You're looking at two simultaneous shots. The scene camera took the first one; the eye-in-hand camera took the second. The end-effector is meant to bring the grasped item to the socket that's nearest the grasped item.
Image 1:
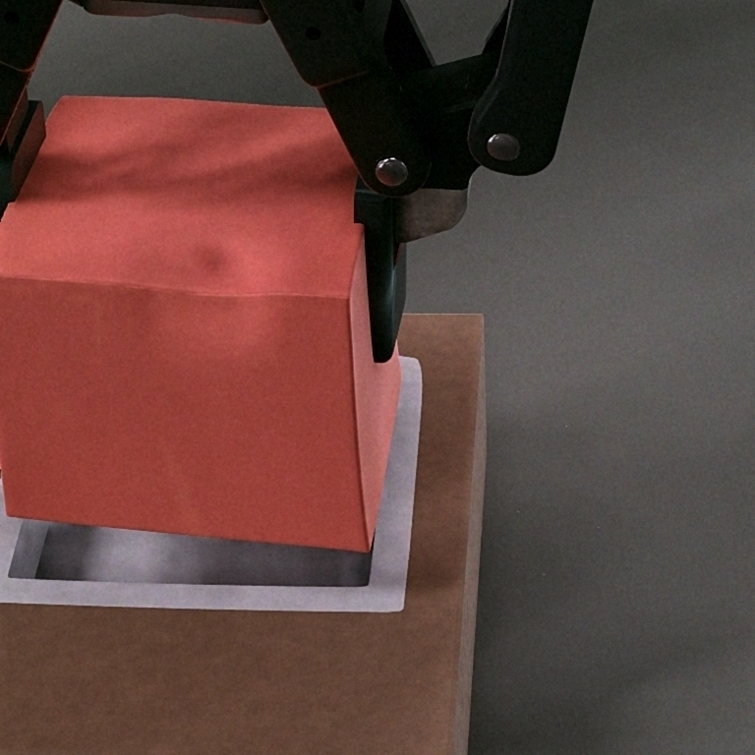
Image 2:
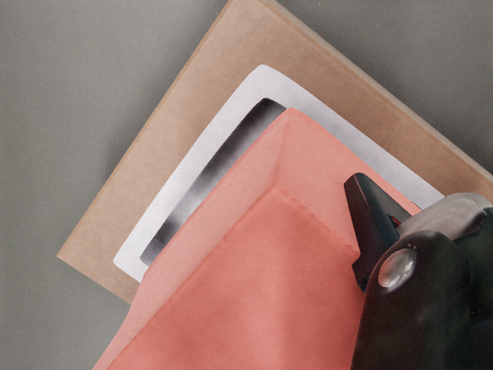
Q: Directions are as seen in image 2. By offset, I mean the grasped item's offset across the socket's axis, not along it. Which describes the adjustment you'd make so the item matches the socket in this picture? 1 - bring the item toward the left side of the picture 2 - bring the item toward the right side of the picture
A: 1
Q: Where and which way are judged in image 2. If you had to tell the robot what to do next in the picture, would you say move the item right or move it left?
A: I'd say move it left.
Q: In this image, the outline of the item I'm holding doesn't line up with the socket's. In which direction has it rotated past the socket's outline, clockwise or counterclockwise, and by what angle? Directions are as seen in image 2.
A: Clockwise, 3°.
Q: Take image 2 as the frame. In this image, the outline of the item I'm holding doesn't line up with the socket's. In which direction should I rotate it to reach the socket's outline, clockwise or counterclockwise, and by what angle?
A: Counterclockwise, 3°.
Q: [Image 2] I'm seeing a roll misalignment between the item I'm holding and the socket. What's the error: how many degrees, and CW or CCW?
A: 3° CW
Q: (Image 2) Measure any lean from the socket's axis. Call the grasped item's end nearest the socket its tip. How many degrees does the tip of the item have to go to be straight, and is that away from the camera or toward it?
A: 5°, toward the camera
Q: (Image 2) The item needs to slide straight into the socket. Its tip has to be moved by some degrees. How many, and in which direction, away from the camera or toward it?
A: 5 degrees, toward the camera.
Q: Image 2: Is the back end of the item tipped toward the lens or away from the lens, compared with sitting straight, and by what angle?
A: Toward the lens, 5°
